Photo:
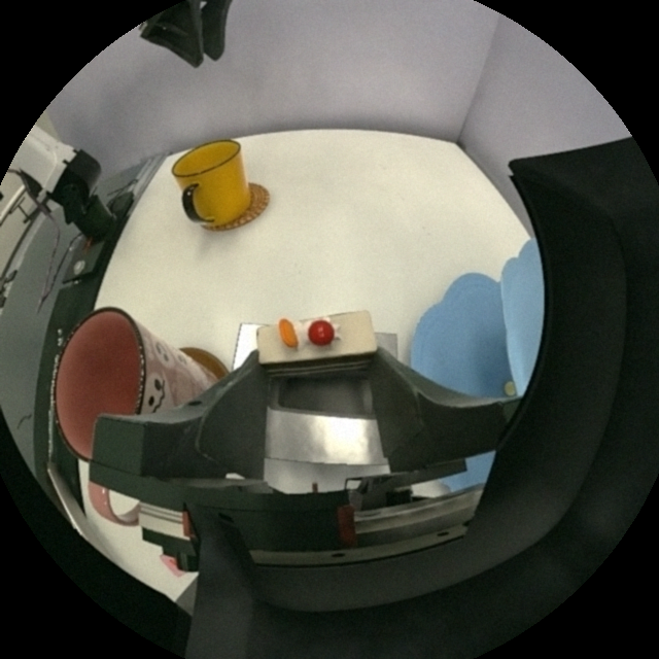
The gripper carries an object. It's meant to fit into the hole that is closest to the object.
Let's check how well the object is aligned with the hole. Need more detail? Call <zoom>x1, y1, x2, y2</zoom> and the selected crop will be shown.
<zoom>250, 250, 450, 450</zoom>
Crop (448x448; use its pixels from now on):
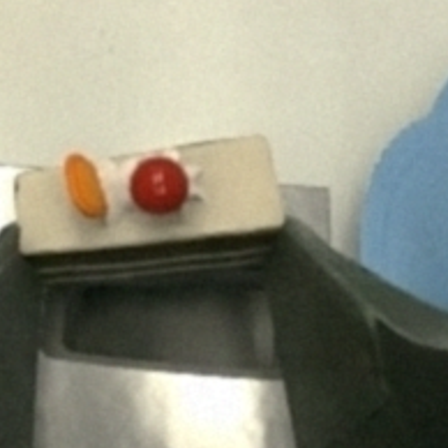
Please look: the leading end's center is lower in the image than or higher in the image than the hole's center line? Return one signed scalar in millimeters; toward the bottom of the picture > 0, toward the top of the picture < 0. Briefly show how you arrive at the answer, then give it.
Leading end at [147, 239], hole at [179, 316]
Gap along the axis ≈ 6.1 mm
Pushed straight in, it lands at [147, 245]
Its miss has a component of 71.0 px toward the top of the picture
Scale that way ≈ 3.21 px/mm
Offset = 71.0 / 3.21 = 22.1 mm
Answer: -22.1
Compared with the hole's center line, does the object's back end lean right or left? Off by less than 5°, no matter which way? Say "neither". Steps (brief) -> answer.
Leading end at [147, 239]
50 mm back along its center line: [147, 168]
If it were straight, that would be at [143, 172]
The difference has a component of 4.5 px right
At about 4.67 px/mm, that's 4.5 / 4.67 = 1.0 mm
Its back end leans asin(1.0 / 50) = 1° that way, so its leading end points left
Answer: neither
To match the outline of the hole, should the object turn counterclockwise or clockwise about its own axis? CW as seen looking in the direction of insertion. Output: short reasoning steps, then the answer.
Across its leading end, its midline runs from [40, 251] to [252, 226]
Matched to the hole, that would run from [40, 230] to [254, 247]
So it's rolled about 12° counterclockwise
Answer: clockwise
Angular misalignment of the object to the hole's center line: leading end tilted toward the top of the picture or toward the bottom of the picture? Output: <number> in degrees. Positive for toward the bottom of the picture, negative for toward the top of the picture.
1
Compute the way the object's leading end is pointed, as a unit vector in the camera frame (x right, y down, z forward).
[-0.05, 0.41, 0.91]
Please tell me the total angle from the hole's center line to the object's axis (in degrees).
2°
